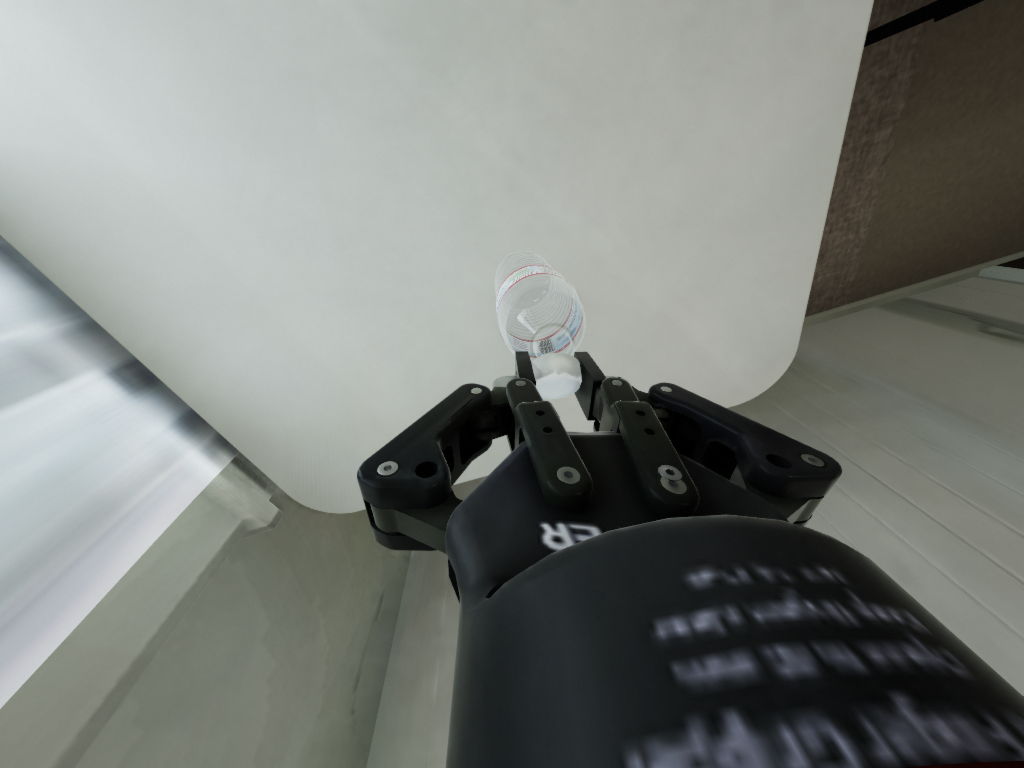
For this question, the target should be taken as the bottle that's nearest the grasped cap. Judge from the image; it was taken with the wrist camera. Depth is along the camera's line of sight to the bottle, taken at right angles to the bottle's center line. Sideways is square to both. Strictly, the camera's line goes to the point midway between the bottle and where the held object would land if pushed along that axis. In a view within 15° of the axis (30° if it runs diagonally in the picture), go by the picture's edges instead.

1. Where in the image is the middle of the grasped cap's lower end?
(552, 368)
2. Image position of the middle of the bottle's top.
(555, 352)
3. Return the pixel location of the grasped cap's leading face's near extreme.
(543, 354)
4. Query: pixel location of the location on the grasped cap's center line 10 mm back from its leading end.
(555, 384)
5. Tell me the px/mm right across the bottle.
1.7
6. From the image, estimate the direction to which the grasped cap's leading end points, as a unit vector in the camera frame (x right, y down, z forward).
[-0.04, -0.84, 0.53]
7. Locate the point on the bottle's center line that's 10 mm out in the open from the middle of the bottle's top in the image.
(559, 359)
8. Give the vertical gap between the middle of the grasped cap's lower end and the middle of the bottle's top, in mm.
17.0 mm
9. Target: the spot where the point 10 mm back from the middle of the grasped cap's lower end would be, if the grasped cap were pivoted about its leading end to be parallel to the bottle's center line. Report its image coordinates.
(556, 378)
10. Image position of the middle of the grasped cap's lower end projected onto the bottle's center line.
(561, 365)
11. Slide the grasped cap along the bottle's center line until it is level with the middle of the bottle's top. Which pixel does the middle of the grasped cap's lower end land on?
(547, 354)
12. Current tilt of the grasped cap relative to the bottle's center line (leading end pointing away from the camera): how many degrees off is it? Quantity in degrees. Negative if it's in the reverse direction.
-24
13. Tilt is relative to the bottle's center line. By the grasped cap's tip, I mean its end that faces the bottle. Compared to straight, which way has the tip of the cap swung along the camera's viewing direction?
Toward the camera
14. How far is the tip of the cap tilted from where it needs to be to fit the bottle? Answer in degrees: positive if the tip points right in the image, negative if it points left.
+12°
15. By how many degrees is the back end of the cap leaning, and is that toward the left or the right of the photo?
12°, toward the left.
